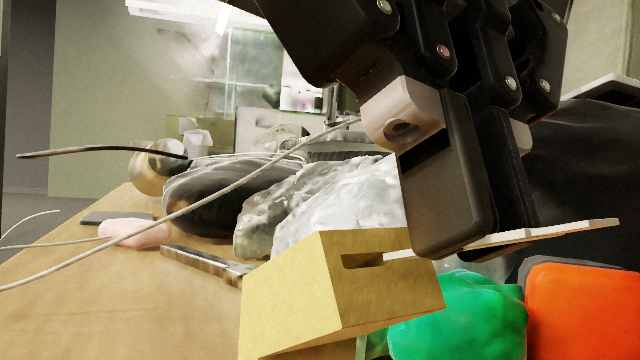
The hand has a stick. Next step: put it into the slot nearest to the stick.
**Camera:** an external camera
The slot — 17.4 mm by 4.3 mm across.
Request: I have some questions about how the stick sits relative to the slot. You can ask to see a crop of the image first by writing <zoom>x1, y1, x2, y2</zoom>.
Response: <zoom>270, 10, 620, 360</zoom>
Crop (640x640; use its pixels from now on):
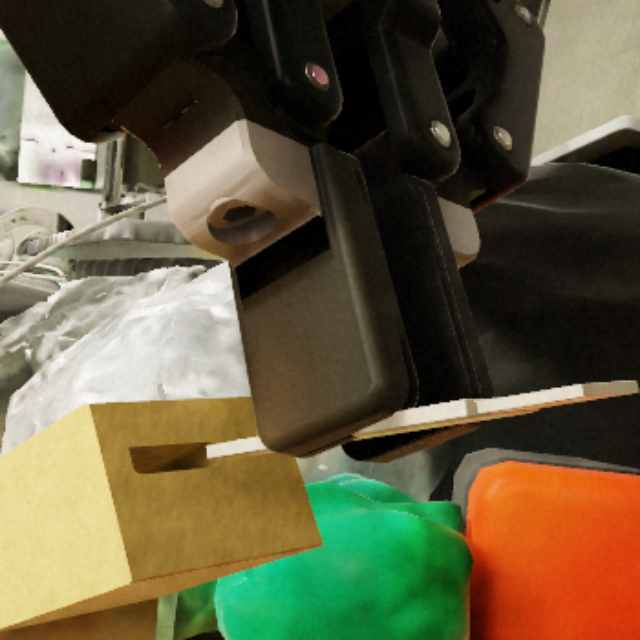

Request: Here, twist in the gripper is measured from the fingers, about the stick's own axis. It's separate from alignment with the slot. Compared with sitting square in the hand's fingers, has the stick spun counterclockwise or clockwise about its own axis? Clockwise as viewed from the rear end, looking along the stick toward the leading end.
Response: counterclockwise

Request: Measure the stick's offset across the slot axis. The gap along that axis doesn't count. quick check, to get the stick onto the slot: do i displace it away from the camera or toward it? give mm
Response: toward the camera, 8 mm

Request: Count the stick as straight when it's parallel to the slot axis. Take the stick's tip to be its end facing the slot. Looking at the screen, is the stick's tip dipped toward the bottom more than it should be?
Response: No

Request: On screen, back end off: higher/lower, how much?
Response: Lower, 10°

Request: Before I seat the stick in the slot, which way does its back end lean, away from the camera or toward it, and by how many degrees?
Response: Toward the camera, by 5 degrees.
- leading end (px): (243, 449)
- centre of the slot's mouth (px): (175, 457)
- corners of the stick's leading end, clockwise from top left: (204, 446), (277, 438), (279, 452), (206, 460)
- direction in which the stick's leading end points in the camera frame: [-0.55, 0.24, 0.80]
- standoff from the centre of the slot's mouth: 6 mm
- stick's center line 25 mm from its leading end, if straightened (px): (370, 391)
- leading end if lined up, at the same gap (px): (201, 444)
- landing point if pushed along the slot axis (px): (217, 461)
